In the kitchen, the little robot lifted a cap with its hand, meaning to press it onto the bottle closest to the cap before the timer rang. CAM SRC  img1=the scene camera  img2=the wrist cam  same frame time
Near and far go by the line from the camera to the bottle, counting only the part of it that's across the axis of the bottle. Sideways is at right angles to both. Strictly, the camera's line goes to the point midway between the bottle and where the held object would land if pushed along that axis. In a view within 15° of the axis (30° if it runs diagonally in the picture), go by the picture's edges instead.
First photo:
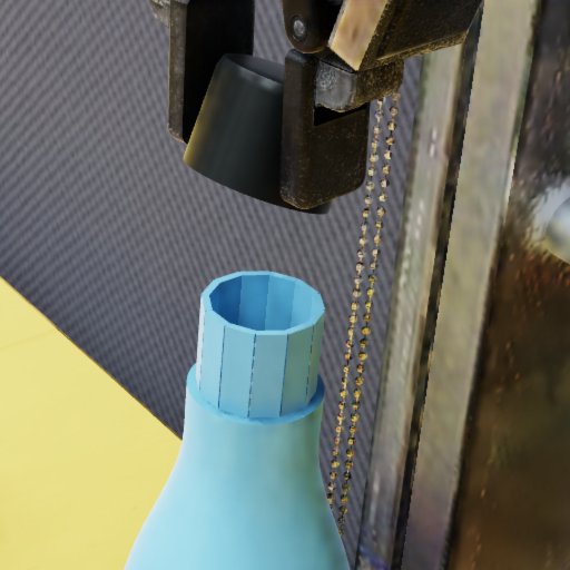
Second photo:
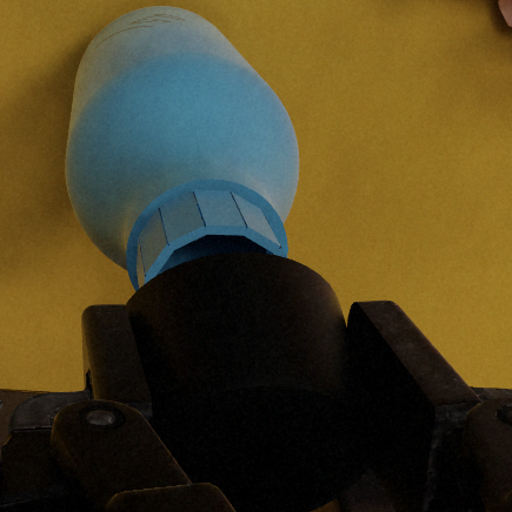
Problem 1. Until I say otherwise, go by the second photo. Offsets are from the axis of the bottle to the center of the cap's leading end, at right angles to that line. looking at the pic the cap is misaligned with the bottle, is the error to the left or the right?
to the left
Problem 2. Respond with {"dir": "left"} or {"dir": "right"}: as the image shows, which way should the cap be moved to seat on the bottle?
{"dir": "right"}
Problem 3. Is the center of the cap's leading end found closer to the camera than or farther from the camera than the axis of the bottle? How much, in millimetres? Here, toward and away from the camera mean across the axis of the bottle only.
10.3 mm closer
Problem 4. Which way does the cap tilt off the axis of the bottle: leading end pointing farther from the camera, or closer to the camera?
Closer
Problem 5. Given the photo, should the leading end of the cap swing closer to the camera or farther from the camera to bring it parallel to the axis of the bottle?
Farther
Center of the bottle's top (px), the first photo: (263,301)
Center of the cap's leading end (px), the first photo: (256,184)
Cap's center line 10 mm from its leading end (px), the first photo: (270,146)
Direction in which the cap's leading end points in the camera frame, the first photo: [-0.34, 0.92, 0.21]
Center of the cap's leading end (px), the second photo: (226,331)
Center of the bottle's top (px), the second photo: (219,297)
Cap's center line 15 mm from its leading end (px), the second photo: (239,400)
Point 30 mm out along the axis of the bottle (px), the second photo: (240,360)
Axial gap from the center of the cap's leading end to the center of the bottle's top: 38.3 mm
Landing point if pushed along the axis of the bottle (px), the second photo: (201,254)
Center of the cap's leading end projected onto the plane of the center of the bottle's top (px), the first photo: (245,319)
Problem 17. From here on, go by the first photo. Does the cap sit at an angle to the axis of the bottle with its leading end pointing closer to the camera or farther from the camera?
Closer
